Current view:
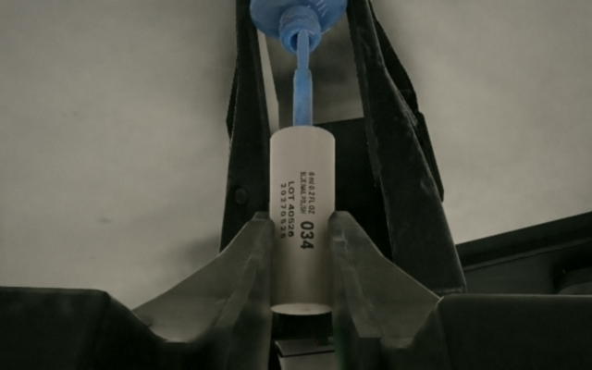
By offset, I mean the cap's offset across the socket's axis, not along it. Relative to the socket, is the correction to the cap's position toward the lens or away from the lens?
Away from the lens

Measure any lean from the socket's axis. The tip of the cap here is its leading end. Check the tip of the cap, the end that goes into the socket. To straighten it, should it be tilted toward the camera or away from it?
Away from it

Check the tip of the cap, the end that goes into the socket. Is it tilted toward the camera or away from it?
Toward the camera

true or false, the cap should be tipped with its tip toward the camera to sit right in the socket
false

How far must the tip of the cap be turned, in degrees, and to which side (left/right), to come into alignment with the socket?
4 degrees, left

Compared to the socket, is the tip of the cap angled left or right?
Right.

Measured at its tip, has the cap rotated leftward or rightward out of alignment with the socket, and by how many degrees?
Rightward, 4°

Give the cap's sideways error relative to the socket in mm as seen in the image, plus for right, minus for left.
+1 mm

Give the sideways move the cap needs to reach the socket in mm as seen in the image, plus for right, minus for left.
-1 mm
